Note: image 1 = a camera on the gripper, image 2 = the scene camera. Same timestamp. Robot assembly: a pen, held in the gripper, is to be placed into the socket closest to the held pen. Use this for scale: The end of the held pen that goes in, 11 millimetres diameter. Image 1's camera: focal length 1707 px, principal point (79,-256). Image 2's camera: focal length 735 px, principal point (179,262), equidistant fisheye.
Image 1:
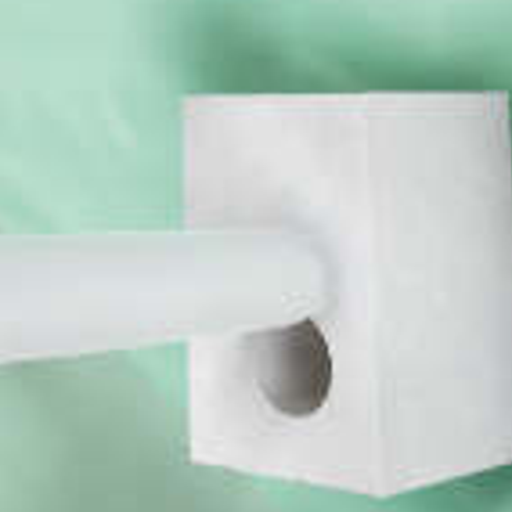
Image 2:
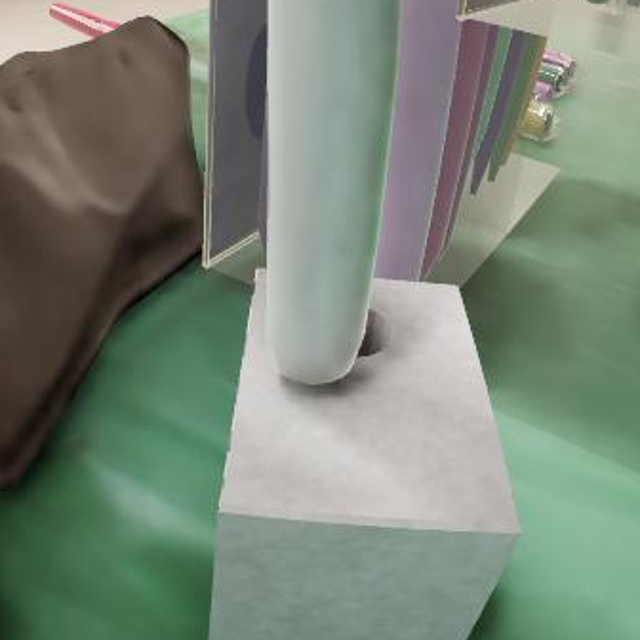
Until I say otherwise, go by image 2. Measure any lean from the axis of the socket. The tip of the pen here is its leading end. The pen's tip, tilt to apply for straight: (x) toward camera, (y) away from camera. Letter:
x
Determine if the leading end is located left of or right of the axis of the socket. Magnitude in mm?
left, 3.2 mm
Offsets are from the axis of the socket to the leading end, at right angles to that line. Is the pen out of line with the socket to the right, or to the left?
left
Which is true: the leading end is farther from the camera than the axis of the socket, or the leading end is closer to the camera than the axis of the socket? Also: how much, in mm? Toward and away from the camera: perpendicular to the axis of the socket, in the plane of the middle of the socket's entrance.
closer, 10.8 mm
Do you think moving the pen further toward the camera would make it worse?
Yes
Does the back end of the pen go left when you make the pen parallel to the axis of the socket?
no
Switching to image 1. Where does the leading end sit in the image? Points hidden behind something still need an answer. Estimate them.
(308,275)
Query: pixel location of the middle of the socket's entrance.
(291,363)
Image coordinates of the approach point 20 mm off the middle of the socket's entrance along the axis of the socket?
(177,382)
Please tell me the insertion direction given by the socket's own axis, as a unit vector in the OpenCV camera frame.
[0.72, 0.13, 0.68]
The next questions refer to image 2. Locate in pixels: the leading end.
(311,366)
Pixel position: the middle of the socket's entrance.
(344,328)
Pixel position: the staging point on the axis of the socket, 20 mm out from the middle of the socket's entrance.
(365,181)
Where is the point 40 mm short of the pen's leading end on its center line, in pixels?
(334,6)
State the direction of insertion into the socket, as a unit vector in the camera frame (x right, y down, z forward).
[-0.01, 0.87, 0.50]
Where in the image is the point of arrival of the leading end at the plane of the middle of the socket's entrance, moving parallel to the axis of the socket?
(310,376)
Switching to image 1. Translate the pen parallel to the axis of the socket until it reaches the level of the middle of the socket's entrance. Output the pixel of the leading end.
(315,274)
